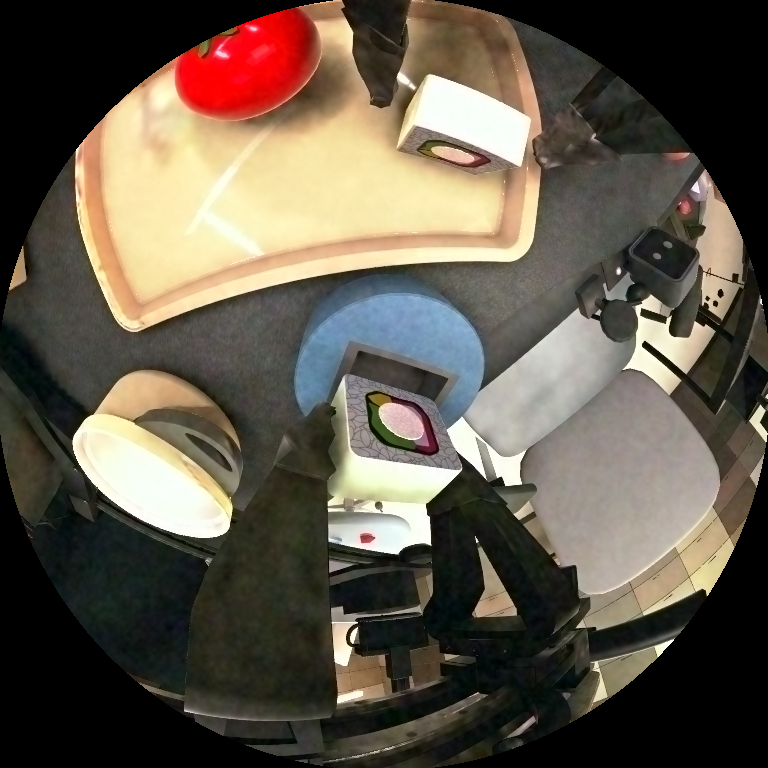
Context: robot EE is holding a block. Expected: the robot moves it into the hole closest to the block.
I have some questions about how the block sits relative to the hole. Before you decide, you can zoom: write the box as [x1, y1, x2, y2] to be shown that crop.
[230, 310, 490, 570]
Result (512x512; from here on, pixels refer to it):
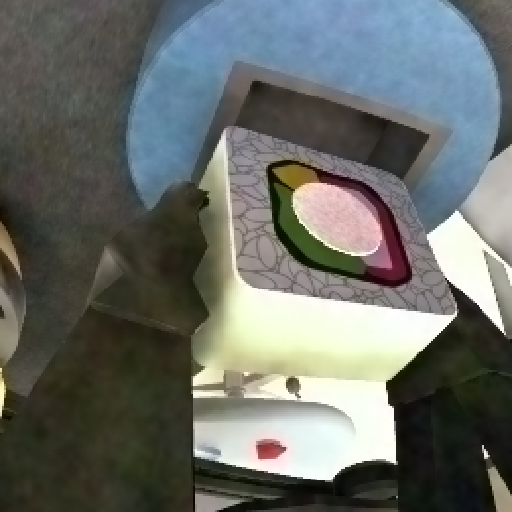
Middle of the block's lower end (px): (294, 191)
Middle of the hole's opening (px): (323, 156)
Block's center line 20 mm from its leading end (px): (311, 269)
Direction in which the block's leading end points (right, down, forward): [-0.15, -0.59, 0.79]
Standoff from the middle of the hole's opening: 0.0147 m
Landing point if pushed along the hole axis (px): (285, 146)
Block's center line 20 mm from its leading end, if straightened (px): (310, 270)
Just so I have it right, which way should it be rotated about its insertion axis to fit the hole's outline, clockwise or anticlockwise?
Anticlockwise
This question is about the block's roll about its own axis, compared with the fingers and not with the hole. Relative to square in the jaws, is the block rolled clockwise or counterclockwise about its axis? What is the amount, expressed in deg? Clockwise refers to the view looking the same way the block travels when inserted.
5° counterclockwise
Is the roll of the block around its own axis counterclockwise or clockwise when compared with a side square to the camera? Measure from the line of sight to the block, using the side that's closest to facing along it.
Clockwise
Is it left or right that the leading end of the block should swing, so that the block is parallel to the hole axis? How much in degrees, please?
0°
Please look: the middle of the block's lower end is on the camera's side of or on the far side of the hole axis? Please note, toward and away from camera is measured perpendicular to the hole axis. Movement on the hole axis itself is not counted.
Camera's side
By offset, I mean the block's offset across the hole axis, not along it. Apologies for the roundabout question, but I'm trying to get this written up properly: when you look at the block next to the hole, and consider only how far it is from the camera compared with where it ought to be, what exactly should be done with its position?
Move it farther from the camera
